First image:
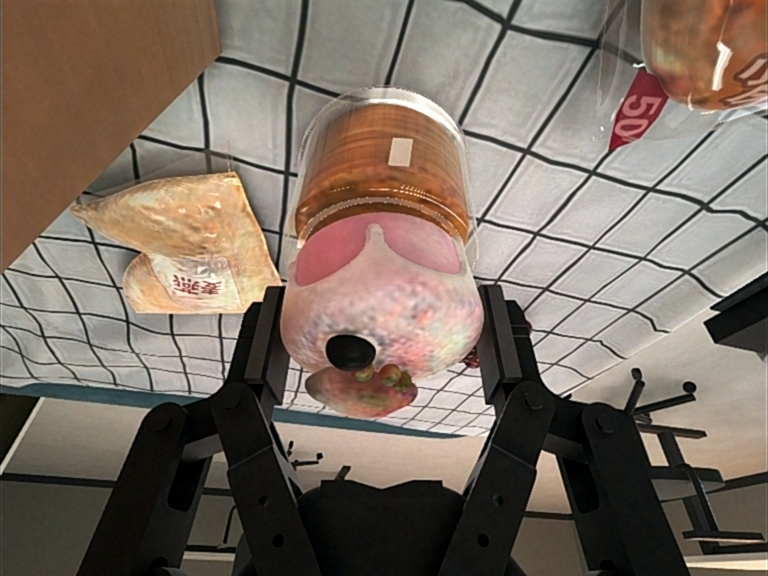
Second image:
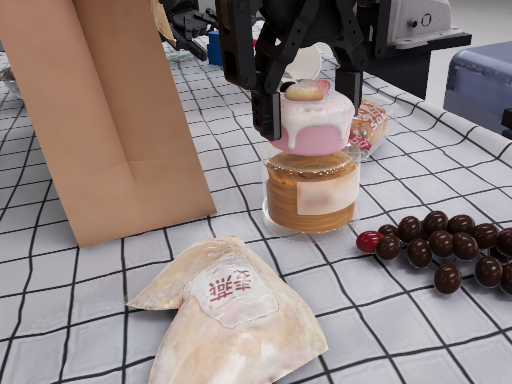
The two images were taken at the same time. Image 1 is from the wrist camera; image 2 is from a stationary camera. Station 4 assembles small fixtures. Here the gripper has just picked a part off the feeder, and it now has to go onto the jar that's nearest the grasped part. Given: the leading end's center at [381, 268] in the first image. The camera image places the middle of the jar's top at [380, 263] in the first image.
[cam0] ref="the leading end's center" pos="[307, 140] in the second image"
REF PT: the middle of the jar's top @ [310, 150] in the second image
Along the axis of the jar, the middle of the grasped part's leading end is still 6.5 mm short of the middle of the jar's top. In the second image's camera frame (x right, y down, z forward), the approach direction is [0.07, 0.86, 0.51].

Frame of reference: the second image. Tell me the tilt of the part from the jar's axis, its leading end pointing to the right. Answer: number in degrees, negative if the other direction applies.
-5
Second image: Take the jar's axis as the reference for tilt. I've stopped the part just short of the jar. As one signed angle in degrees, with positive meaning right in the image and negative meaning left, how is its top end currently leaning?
5°
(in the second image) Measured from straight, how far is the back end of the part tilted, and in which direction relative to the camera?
3°, away from the camera
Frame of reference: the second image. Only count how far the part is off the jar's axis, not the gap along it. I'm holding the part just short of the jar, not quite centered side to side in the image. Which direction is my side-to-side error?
Leftward.
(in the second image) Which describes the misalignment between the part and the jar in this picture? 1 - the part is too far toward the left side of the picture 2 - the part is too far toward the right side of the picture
1
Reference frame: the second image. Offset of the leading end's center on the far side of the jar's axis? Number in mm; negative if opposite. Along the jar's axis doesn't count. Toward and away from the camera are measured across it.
3.9
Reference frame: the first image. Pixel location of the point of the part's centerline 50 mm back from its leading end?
[391, 389]
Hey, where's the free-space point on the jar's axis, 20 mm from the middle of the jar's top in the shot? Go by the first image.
[378, 302]
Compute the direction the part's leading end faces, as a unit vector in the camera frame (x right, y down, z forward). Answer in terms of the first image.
[-0.07, -0.80, 0.59]
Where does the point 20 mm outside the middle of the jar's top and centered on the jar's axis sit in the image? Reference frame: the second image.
[309, 127]
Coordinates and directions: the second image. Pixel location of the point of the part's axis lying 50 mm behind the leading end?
[312, 80]
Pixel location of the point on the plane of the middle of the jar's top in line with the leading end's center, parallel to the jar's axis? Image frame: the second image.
[307, 148]
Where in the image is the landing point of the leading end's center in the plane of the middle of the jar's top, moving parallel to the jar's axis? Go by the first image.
[381, 256]
